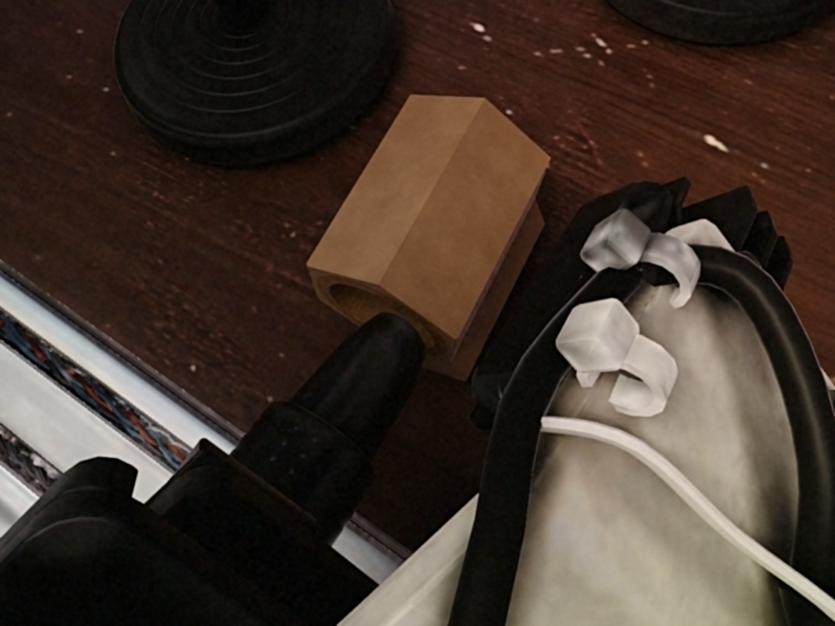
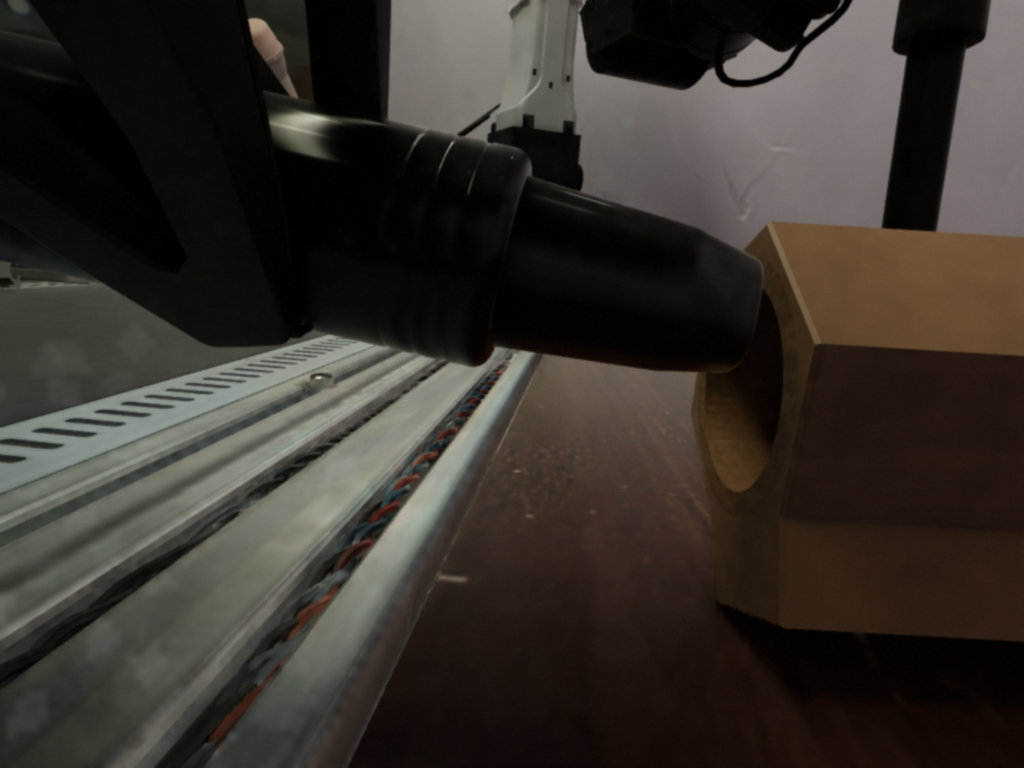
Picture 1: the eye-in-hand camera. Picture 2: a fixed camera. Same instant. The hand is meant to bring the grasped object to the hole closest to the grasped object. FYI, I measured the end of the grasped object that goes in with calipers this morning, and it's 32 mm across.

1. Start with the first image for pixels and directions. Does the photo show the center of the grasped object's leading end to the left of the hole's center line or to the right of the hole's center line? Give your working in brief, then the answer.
Leading end at (403, 331), hole at (381, 317)
Gap along the axis ≈ 4.5 mm
Pushed straight in, it lands at (411, 317)
Its miss has a component of 26.3 px to the right
Scale that way ≈ 3.6 px/mm
Offset = 26.3 / 3.6 = 7.3 mm
Answer: Right
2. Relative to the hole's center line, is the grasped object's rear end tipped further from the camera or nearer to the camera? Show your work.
If it were straight, the grasped object would be seen about 75° from end-on
It's seen about 67° from end-on
Its rear end leans 75 - 67 = 8° nearer to the camera, so its leading end points further from the camera
Answer: Nearer
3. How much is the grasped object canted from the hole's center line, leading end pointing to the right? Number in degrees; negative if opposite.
7
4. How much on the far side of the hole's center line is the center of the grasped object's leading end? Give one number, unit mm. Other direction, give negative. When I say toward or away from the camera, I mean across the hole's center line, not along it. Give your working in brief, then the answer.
The first image: leading end at (403, 331), hole at (381, 317)
The second image: leading end at (744, 317), hole at (737, 386)
Let g be the gap along the axis, d the offset away from the first image's camera, and s the offset to the right in the first image
s ≈ 7.3 mm
In the first image it looks 0.4 mm out along the axis: 0.96 g + 0.27 d - 0.01 s = 0.4
In the second image it looks -10.0 mm across the axis (down is positive): 0.9 d + 0.44 s = -10.0
Solving: g = 4.6 mm, d = -14.7 mm
Answer: -14.7
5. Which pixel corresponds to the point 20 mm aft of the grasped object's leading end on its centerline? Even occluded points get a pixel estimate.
(360, 390)
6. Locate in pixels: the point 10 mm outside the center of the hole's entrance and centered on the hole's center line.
(364, 347)
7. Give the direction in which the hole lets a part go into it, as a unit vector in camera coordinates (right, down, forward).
[0.46, -0.84, 0.30]
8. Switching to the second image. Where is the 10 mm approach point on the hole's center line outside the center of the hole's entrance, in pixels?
(677, 383)
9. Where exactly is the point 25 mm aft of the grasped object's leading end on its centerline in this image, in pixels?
(575, 279)
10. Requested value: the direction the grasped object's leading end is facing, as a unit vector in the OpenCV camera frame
[0.97, 0.23, -0.04]
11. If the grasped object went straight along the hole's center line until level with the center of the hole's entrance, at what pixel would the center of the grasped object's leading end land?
(775, 319)
